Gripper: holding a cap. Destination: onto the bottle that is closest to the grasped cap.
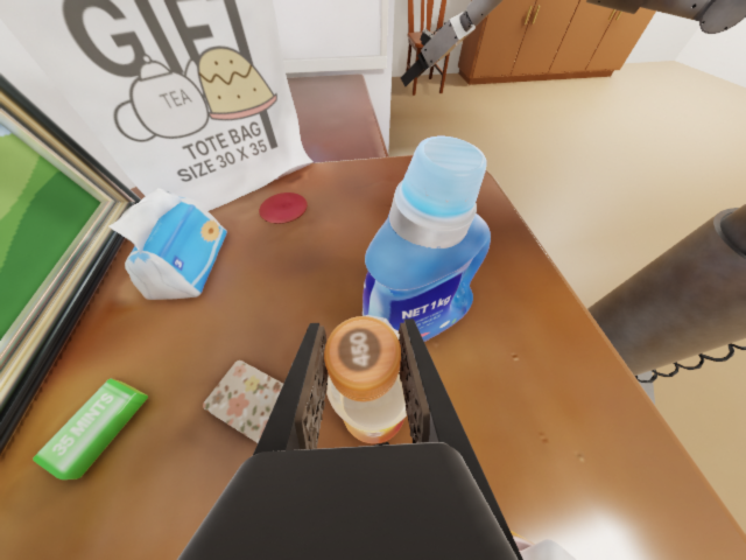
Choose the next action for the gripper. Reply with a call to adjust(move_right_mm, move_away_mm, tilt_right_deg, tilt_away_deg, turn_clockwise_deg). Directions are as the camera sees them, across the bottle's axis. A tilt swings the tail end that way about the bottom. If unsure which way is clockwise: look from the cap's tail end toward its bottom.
adjust(4.3, 14.1, 0, -1, 0)
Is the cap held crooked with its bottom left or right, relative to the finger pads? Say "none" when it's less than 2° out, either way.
none
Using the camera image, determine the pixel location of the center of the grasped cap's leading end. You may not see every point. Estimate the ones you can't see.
(364, 364)
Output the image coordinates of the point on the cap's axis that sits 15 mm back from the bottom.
(362, 352)
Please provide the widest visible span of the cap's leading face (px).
71 px
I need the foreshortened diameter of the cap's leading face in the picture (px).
69 px
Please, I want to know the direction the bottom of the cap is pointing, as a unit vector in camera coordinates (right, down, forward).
[0.01, 0.59, 0.80]
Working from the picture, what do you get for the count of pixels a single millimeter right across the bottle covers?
2.0
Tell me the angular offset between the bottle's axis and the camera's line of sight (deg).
23°
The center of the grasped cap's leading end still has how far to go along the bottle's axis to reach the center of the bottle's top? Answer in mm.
4.3 mm
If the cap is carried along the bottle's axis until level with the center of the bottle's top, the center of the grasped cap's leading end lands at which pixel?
(364, 367)
